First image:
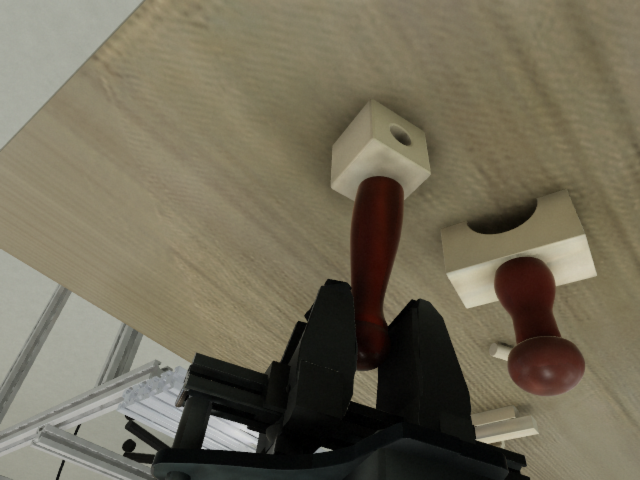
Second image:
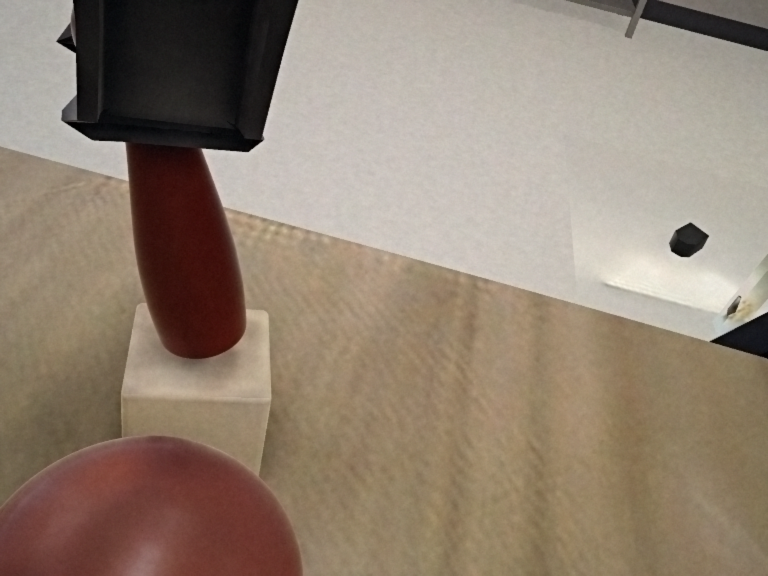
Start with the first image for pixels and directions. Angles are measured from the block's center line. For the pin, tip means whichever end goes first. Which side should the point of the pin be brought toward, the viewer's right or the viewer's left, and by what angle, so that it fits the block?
The viewer's left, 6°
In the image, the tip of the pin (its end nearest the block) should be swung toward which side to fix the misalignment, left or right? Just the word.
left
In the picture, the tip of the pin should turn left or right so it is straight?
left
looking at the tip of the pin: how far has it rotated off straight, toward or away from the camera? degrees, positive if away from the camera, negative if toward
-11°
